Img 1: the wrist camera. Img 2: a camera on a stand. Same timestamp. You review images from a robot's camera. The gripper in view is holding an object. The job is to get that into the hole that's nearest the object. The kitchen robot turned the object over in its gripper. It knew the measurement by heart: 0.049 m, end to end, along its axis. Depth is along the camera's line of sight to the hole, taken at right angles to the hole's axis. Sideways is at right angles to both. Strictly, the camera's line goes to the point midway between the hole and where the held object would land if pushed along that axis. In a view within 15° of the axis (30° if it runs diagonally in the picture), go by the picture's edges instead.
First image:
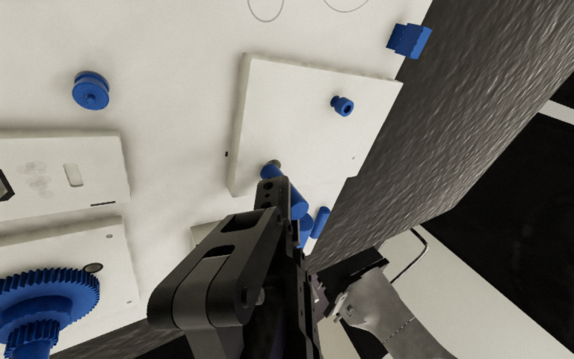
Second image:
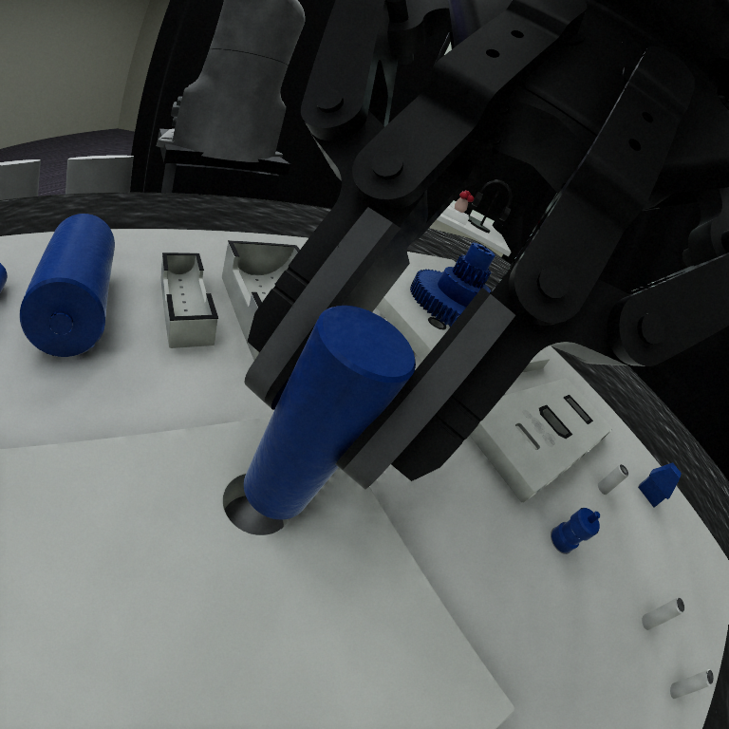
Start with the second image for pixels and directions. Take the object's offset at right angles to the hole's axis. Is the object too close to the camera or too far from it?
Too far

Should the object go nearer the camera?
Yes

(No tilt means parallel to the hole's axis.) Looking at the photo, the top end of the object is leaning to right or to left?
right

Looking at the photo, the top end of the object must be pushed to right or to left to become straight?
left

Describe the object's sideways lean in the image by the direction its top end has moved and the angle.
Right, 6°

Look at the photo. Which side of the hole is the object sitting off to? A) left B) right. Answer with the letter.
B

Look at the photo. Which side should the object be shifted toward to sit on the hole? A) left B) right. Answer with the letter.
A

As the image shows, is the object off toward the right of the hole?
Yes
